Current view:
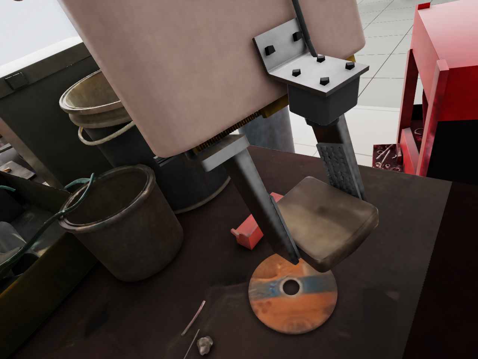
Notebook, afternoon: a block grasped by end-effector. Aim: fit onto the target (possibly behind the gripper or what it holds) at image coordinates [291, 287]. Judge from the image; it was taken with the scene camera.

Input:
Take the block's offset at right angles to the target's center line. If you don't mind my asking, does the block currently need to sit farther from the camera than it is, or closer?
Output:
farther

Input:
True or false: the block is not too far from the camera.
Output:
True

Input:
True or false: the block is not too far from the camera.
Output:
True

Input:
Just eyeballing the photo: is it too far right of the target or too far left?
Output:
It's too far right.
